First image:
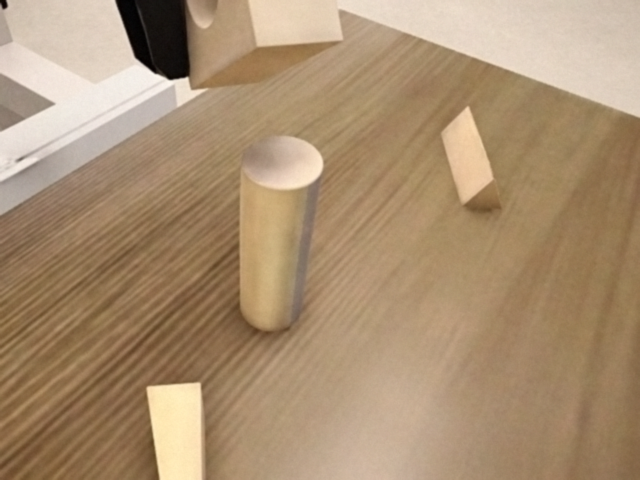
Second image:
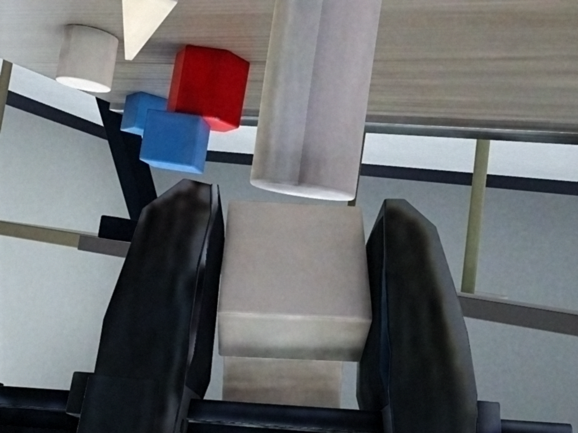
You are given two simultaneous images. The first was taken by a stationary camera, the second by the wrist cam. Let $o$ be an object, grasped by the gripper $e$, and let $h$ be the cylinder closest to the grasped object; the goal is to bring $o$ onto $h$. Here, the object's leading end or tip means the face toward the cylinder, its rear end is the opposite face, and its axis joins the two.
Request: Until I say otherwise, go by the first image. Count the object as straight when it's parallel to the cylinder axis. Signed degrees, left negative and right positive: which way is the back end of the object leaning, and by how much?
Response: -14.0°
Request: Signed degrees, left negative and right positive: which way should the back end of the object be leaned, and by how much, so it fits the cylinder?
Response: +14.0°
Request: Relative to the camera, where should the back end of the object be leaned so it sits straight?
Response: Toward the camera
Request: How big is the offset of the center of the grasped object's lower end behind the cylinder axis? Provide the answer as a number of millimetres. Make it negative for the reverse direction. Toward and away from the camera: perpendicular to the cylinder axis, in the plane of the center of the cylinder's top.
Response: 15.0
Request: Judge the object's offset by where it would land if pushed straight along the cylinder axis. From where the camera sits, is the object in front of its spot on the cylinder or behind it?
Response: behind
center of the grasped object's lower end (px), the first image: (258, 68)
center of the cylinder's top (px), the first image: (282, 159)
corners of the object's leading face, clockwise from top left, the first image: (190, 90), (257, 47), (344, 41), (259, 82)
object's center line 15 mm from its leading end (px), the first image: (249, 22)
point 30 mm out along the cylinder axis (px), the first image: (288, 84)
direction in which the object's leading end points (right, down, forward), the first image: [0.18, 0.97, 0.17]
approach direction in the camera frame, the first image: [-0.11, 0.67, 0.73]
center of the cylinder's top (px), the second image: (301, 192)
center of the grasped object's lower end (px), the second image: (286, 289)
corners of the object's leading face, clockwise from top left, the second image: (228, 198), (362, 206), (328, 356), (227, 351)
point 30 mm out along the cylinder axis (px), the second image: (285, 299)
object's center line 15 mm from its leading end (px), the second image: (285, 340)
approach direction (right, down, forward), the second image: [0.15, -0.99, 0.06]
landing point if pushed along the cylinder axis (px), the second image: (301, 185)
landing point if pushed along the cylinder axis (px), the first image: (257, 132)
